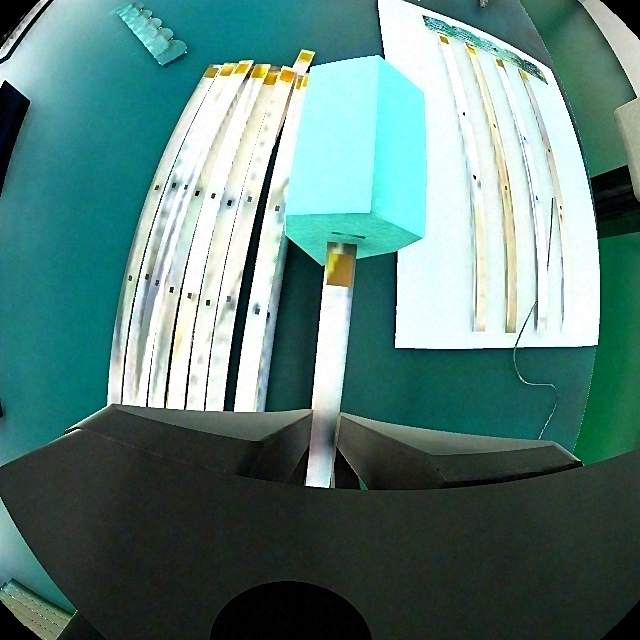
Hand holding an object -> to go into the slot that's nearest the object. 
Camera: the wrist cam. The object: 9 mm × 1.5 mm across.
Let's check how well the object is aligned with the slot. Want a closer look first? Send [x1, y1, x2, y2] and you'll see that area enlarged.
[290, 220, 400, 330]
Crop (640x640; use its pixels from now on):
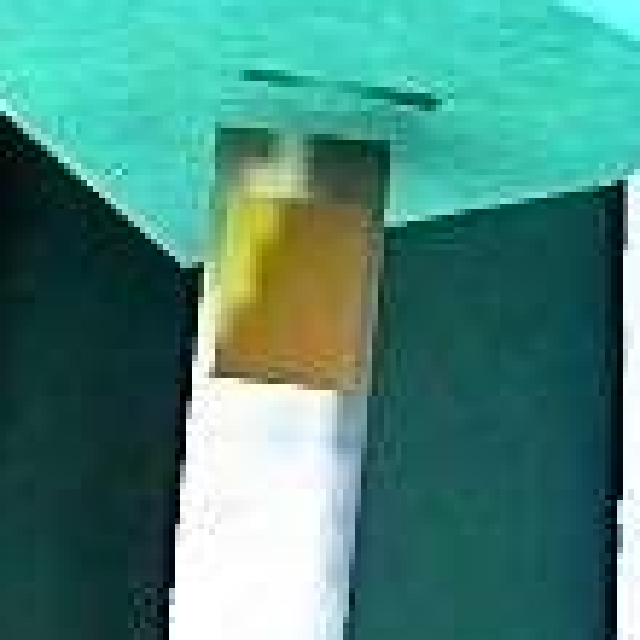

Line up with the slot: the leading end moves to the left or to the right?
Right

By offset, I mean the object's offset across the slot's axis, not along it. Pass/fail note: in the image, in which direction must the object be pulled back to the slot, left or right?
Right

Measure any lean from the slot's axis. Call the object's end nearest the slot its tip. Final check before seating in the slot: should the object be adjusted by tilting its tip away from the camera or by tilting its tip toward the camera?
It should be adjusted by tilting its tip 5° away from the camera.

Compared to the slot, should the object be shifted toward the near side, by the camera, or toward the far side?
Toward the near side, 6 mm.

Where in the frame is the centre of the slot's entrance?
(345,88)

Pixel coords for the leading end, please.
(304,135)

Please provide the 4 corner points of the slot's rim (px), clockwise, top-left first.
(247,66), (452,99), (438,110), (238,79)

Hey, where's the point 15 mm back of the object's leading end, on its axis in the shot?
(277,424)

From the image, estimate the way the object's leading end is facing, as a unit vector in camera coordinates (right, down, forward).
[0.09, -0.99, -0.12]

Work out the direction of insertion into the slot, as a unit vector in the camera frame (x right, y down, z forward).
[0.11, -0.99, -0.03]

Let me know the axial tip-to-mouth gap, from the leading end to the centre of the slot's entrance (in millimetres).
1 mm

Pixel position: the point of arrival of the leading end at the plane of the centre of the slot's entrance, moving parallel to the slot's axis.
(306,113)

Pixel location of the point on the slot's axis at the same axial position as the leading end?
(342,111)
